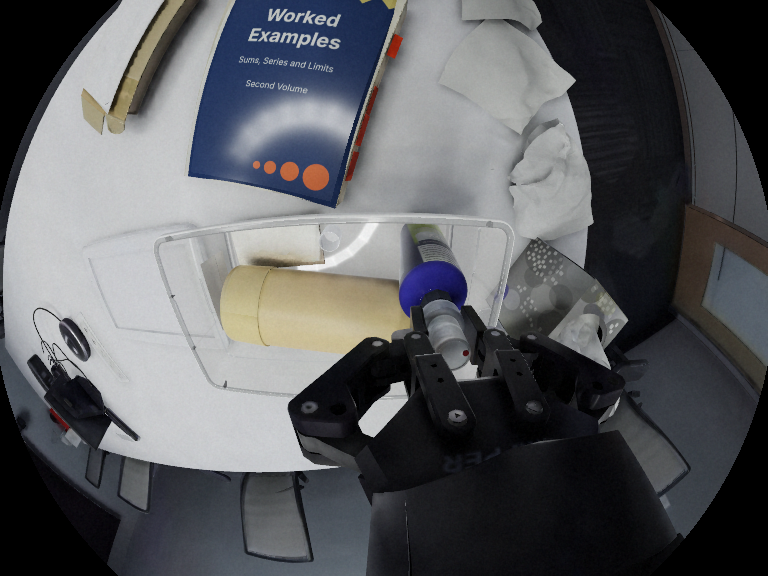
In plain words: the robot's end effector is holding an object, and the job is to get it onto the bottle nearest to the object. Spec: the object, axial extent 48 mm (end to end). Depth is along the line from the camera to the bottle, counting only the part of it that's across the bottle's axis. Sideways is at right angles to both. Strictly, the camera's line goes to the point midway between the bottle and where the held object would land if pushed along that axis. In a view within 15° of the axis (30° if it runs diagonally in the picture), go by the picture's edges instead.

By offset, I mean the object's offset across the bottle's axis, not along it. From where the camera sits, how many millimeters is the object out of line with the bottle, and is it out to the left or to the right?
1.7 mm, to the left
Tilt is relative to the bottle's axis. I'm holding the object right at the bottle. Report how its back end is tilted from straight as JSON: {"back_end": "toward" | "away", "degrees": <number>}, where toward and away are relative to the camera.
{"back_end": "toward", "degrees": 14}
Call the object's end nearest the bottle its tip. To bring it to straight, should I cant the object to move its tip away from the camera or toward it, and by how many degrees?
Tip toward the camera, 14°
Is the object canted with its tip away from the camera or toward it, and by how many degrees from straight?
Tip away from the camera, 14°
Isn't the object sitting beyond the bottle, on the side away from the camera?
Yes
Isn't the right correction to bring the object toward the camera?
Yes
